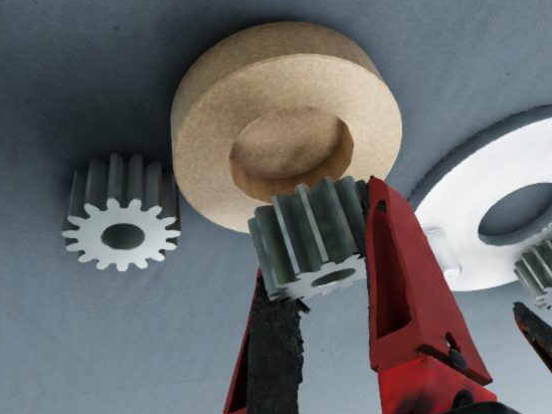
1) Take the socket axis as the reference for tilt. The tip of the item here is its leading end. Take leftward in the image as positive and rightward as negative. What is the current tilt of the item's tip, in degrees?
2°
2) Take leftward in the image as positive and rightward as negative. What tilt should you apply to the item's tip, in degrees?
-2°
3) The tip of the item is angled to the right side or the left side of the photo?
It is angled to the left side.
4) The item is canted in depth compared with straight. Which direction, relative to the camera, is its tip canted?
Toward the camera
